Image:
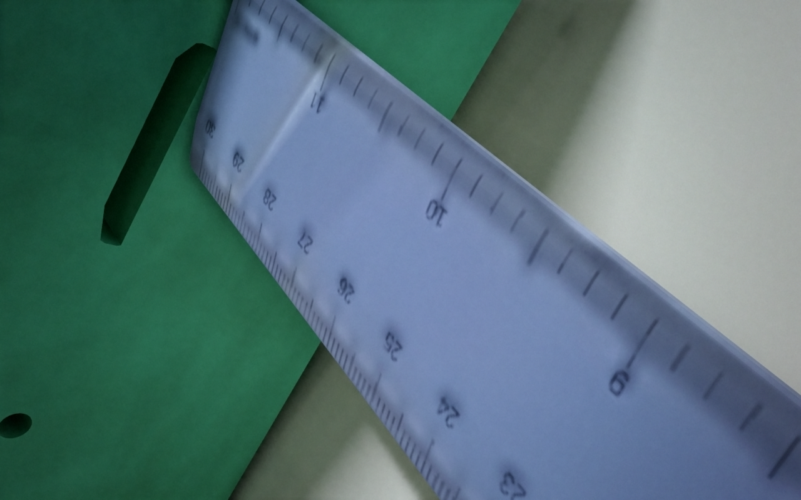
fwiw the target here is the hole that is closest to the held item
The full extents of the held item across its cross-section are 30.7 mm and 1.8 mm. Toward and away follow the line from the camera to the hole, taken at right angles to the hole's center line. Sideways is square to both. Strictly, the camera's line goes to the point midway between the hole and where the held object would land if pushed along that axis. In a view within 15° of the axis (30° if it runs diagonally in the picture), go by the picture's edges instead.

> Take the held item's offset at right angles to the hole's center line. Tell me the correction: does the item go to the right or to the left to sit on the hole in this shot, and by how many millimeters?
To the left, 14 millimeters
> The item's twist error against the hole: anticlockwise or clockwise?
The twist error is anticlockwise.
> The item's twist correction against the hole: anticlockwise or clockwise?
The twist correction is clockwise.
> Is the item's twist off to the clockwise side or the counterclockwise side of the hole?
counterclockwise
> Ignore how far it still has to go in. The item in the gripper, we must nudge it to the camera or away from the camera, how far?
Away from the camera, 4 mm.
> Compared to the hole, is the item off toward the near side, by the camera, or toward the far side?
Toward the near side, 4 mm.
